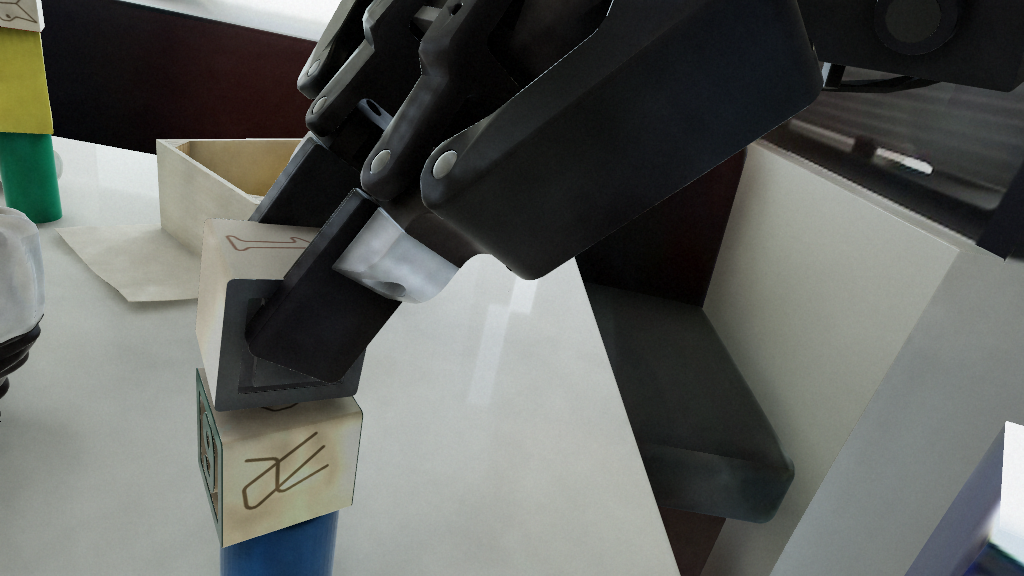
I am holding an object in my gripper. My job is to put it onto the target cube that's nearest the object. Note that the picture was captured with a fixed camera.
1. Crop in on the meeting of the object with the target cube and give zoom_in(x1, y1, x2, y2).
zoom_in(140, 220, 420, 500)
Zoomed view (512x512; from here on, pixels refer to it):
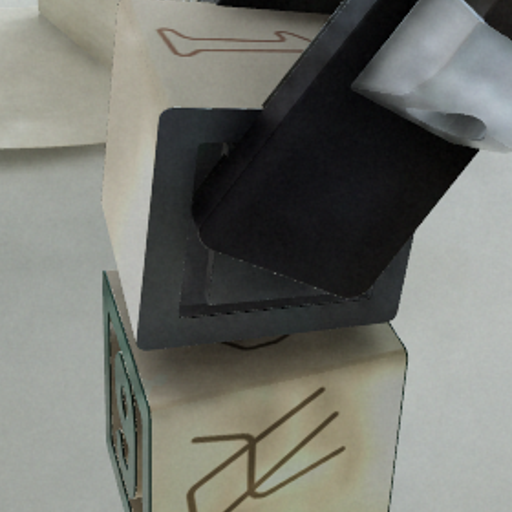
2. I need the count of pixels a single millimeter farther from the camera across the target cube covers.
4.7
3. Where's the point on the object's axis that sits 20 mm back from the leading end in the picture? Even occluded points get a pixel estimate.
(267, 130)
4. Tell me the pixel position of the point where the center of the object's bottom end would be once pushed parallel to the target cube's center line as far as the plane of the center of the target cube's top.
(245, 287)
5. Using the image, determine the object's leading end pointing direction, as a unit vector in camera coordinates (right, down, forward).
[-0.29, 0.88, 0.37]
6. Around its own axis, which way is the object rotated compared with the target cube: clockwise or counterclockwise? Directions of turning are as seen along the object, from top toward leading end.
Clockwise
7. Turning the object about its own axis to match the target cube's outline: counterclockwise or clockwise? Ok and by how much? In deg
2 degrees counterclockwise
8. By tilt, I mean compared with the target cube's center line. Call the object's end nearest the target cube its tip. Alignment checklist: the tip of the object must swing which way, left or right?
right
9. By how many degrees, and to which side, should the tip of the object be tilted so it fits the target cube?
6° to the right
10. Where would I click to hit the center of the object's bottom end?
(246, 264)
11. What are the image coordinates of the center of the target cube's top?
(254, 308)
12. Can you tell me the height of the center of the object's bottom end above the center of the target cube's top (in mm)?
3.6
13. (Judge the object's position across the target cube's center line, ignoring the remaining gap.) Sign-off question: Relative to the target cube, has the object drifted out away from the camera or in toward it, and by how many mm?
Out away from the camera, 4.7 mm
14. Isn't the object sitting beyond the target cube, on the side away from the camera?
Yes
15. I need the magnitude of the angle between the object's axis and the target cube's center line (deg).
6
